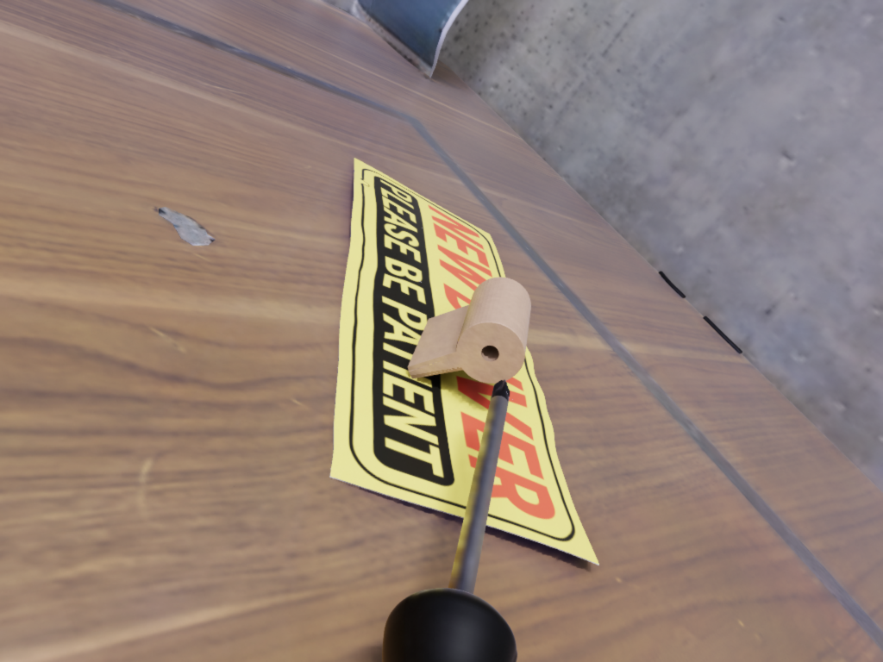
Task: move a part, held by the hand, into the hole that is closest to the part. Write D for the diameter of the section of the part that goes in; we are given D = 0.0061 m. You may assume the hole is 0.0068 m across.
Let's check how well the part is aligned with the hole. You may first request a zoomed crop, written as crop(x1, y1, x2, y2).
crop(450, 320, 550, 420)
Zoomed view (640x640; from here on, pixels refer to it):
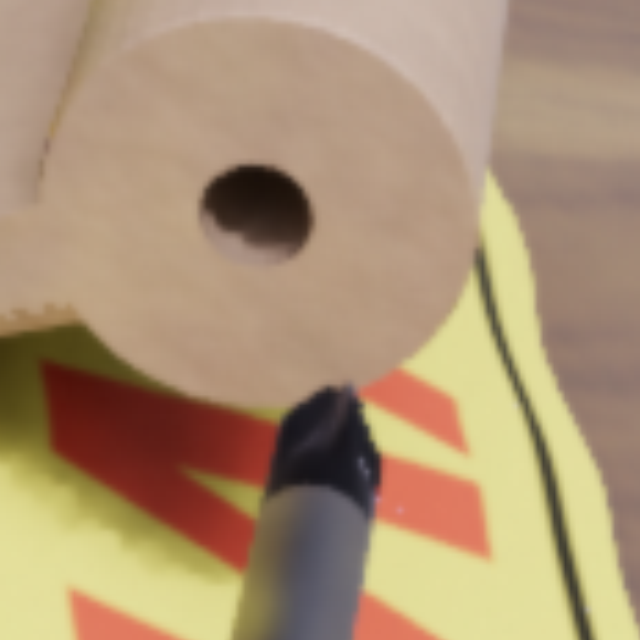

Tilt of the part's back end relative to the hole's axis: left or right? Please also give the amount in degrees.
1 degree left

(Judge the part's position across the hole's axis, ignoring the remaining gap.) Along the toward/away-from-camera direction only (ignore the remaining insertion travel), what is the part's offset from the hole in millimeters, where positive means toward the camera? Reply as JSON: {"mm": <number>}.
{"mm": 1.3}

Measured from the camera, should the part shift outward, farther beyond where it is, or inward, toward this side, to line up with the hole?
Outward

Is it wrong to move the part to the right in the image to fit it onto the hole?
Yes

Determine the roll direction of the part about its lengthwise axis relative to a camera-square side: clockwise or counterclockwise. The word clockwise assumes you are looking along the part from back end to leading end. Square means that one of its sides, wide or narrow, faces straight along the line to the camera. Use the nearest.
counterclockwise
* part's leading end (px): (341, 394)
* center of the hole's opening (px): (255, 216)
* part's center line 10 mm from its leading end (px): (321, 492)
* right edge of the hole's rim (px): (312, 227)
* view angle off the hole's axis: 27 degrees
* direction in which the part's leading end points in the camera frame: [0.18, -0.45, 0.87]
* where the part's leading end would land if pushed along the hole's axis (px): (371, 219)
